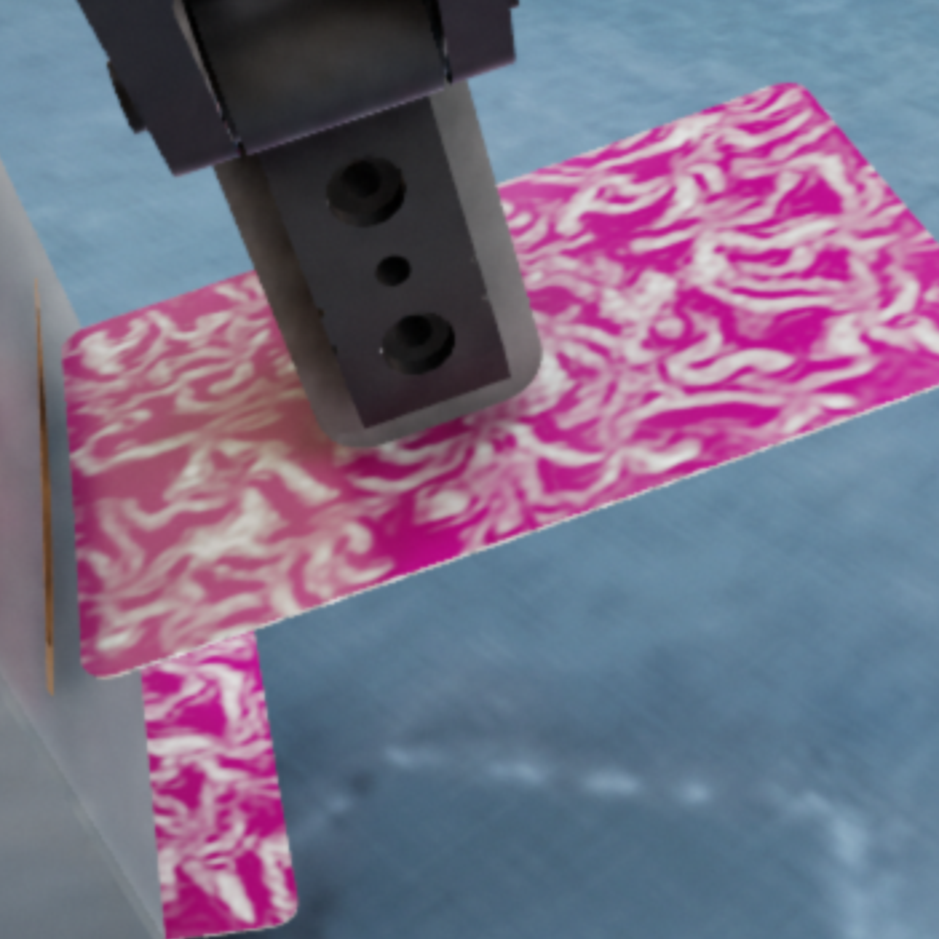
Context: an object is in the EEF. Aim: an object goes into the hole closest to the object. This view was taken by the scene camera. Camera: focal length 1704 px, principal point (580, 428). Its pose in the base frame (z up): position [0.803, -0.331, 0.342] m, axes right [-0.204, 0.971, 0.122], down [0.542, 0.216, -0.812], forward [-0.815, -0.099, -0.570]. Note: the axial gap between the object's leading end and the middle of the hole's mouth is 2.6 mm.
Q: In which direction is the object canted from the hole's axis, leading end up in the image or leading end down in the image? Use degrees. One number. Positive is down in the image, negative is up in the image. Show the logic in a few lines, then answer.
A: Leading end at (71, 491)
50 mm back along its center line: (552, 322)
If it were straight, that would be at (554, 328)
The difference has a component of 6.4 px up in the image
At about 10.0 px/mm, that's 6.4 / 10.0 = 0.6 mm
Its rear end leans asin(0.6 / 50) = 1° that way, so its leading end points down in the image
Answer: +1
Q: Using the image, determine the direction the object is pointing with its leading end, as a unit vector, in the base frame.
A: [0.44, -0.83, -0.34]
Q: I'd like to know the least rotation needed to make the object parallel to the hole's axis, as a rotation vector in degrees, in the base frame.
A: [-1, 0, 0]
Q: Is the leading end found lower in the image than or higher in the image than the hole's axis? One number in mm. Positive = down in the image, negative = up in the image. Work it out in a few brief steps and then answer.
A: Leading end at (71, 491), hole at (44, 457)
Gap along the axis ≈ 2.6 mm
Pushed straight in, it lands at (46, 499)
Its miss has a component of 40.3 px down in the image
Scale that way ≈ 10.11 px/mm
Offset = 40.3 / 10.11 = 4.0 mm
Answer: +4.0
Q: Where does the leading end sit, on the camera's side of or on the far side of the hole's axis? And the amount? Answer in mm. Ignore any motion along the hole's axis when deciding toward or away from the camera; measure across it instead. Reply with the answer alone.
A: Camera's side, 5.9 mm
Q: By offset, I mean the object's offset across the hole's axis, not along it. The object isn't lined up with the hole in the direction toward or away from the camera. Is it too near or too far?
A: Too near
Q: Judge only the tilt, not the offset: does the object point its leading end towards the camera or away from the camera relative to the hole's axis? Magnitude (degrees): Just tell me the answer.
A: 0°
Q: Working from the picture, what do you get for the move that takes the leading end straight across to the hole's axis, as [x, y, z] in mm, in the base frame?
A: [-6.3, -3.2, -0.1]
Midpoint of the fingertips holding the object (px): (398, 298)
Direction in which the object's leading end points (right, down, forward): [-0.94, 0.34, -0.08]
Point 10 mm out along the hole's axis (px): (140, 425)
